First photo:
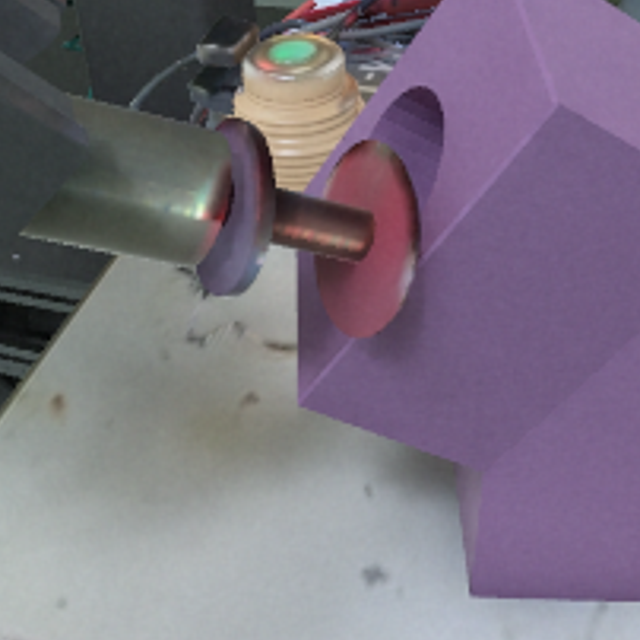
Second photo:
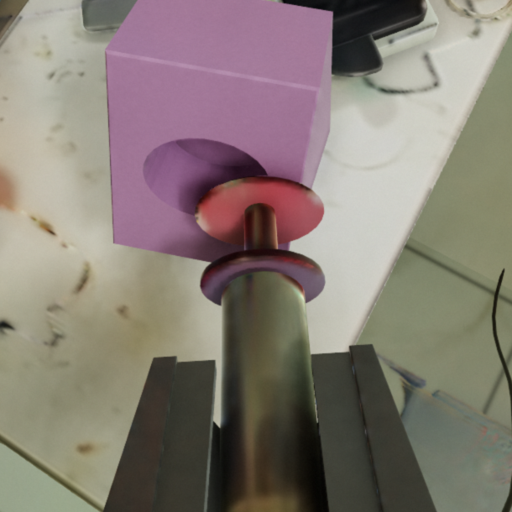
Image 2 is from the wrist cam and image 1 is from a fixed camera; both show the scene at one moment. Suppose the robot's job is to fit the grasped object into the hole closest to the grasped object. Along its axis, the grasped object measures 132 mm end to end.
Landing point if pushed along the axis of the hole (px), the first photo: (389, 246)
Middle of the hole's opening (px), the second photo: (206, 180)
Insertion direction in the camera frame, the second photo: [0.16, -0.61, 0.78]
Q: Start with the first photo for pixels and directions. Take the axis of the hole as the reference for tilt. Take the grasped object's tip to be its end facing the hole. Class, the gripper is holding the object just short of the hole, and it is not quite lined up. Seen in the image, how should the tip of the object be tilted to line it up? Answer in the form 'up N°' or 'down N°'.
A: down 8.7°
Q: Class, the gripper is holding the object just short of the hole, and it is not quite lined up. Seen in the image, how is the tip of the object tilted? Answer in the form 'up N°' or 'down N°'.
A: up 8.7°
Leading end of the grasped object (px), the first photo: (374, 238)
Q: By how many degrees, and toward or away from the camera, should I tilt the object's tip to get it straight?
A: 8.1 degrees, toward the camera.
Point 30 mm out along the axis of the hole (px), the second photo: (177, 264)
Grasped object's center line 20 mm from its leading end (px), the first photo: (256, 211)
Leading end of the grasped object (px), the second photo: (259, 206)
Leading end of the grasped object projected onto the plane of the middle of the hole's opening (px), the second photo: (261, 199)
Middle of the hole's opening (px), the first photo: (393, 170)
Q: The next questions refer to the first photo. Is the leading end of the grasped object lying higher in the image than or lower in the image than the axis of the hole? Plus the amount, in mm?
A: Lower, 11.0 mm
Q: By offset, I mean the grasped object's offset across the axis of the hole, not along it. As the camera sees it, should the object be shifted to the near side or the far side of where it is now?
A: the far side
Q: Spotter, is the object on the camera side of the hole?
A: Yes
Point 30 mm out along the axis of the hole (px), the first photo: (228, 94)
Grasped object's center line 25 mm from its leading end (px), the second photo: (262, 284)
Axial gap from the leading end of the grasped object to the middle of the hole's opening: 2.9 mm
